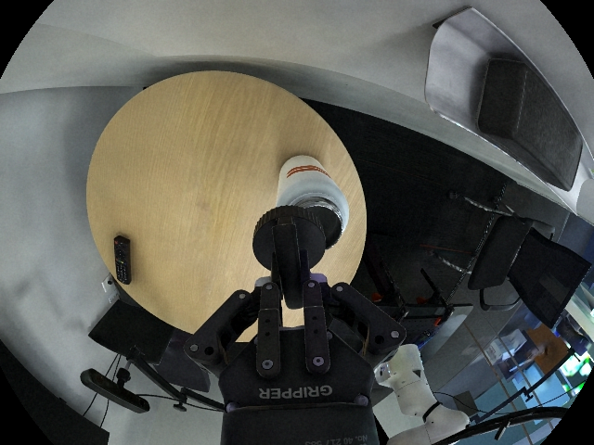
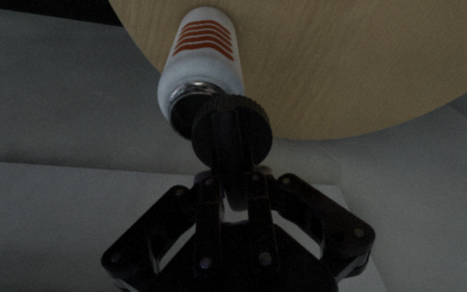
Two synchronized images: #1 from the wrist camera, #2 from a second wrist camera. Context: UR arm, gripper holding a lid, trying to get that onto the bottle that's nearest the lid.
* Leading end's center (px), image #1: (288,235)
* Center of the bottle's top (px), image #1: (316,230)
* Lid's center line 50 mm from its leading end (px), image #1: (290,270)
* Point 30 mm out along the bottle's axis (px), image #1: (320,244)
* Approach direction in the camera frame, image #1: [-0.04, -0.43, 0.90]
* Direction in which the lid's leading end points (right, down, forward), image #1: [-0.06, -0.52, 0.86]
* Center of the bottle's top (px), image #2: (199,119)
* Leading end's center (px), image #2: (231,129)
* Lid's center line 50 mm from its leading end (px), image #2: (233,164)
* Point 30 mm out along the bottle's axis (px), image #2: (197,140)
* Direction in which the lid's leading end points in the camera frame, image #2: [-0.03, -0.57, 0.82]
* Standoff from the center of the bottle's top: 15.0 mm
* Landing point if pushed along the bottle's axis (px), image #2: (231,119)
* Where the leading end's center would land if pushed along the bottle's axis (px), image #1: (288,229)

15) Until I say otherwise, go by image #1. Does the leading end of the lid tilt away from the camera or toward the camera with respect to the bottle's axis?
Toward

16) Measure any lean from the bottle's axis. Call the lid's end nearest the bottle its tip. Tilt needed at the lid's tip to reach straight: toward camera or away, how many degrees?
Away, 6°

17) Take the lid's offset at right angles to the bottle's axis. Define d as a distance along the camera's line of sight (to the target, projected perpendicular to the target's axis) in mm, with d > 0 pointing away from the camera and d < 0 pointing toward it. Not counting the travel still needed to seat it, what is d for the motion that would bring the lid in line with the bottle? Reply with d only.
6.0

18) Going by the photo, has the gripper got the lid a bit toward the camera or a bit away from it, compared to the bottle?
A bit toward the camera, 6.0 mm.
